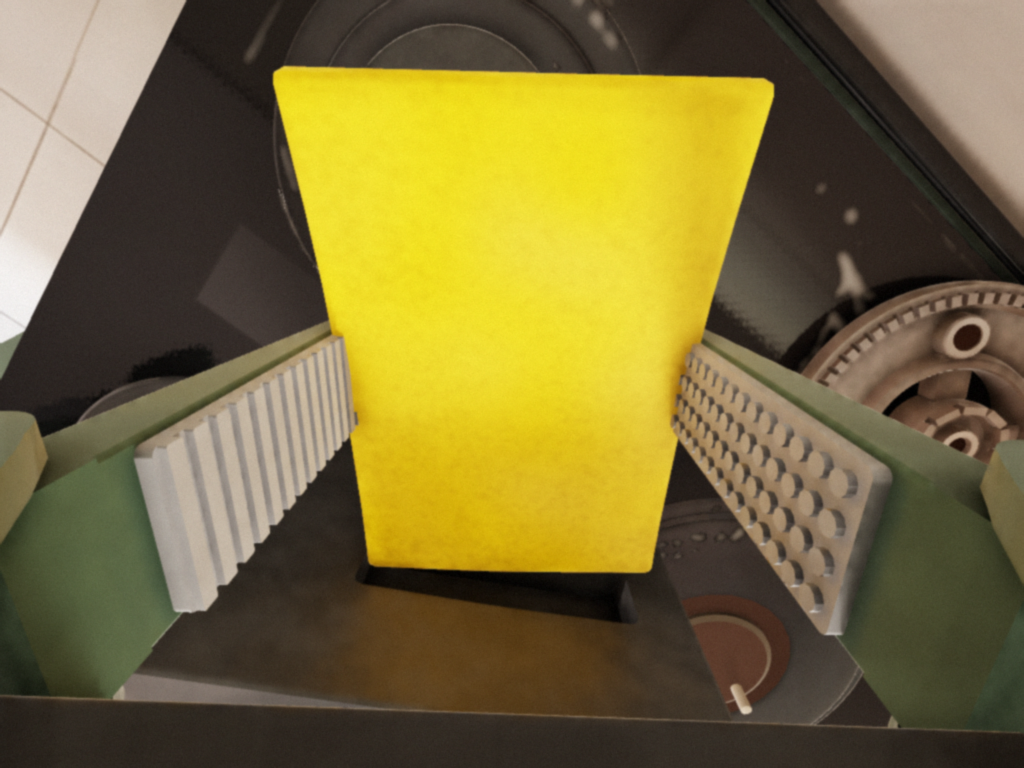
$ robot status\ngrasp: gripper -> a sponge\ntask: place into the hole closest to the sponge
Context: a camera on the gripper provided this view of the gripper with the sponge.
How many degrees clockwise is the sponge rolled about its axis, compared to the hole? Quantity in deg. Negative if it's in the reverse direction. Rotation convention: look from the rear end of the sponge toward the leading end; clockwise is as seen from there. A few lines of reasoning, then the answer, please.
Across its leading end, its midline runs from (376, 542) to (643, 549)
Matched to the hole, that would run from (377, 540) to (644, 551)
So it's rolled about 1° anticlockwise
=> -1

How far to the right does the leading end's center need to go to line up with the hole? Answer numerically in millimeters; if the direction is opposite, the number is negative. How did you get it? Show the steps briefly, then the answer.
Leading end at (510, 545), hole at (499, 578)
Gap along the axis ≈ 10.0 mm
Pushed straight in, it lands at (504, 572)
Its miss has a component of 4.0 px to the right
Scale that way ≈ 3.3 px/mm
Offset = 4.0 / 3.3 = 1.2 mm
=> -1.2

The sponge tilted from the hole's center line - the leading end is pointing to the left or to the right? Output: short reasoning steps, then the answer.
Leading end at (510, 545)
50 mm back along its center line: (514, 405)
If it were straight, that would be at (542, 390)
The difference has a component of 23.7 px to the left
At about 3.9 px/mm, that's 23.7 / 3.9 = 6.1 mm
Its rear end leans asin(6.1 / 50) = 7° that way, so its leading end points to the right
=> Right

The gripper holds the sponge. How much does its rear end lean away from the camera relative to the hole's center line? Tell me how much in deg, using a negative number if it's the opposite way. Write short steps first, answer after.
If it were straight, the sponge would be seen about 53° from end-on
It's seen about 41° from end-on
Its rear end leans 53 - 41 = 12° nearer to the camera, so its leading end points further from the camera
=> -12

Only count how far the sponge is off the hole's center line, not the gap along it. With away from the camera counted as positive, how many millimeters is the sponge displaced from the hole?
2.9 mm

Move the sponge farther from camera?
No
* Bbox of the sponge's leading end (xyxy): [367, 517, 652, 577]
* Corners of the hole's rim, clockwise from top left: (374, 535), (624, 573), (641, 627), (351, 584)
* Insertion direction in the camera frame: [-0.17, 0.94, 0.31]
